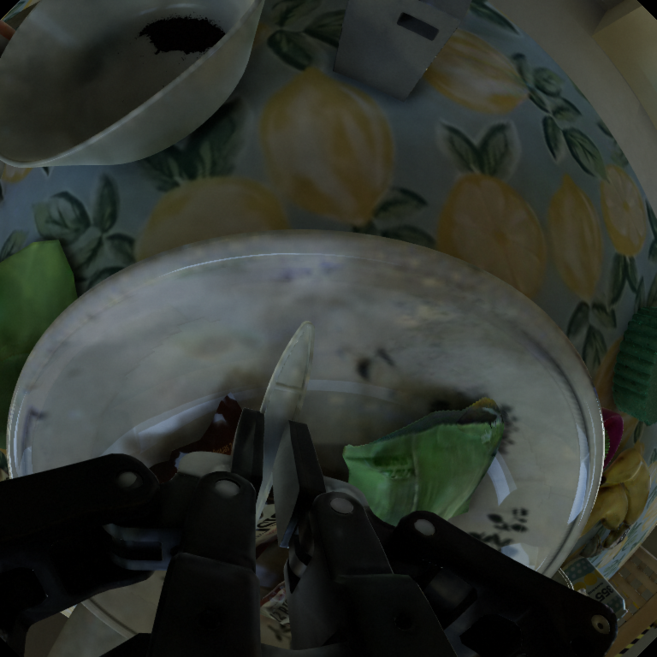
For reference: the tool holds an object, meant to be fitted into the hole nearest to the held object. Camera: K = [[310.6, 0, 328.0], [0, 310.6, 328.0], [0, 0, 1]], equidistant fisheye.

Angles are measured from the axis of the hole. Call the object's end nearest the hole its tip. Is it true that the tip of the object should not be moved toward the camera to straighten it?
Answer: No
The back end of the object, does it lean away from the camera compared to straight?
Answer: No
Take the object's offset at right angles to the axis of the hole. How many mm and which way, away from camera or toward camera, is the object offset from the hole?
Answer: 1 mm toward the camera.
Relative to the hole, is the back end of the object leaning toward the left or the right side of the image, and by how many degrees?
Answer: Toward the right side, 5 degrees
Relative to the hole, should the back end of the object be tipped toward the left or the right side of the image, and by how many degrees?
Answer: Toward the left side, 5 degrees
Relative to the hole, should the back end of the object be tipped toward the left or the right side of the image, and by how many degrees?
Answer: Toward the left side, 5 degrees
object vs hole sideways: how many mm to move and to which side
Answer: 10 mm, left
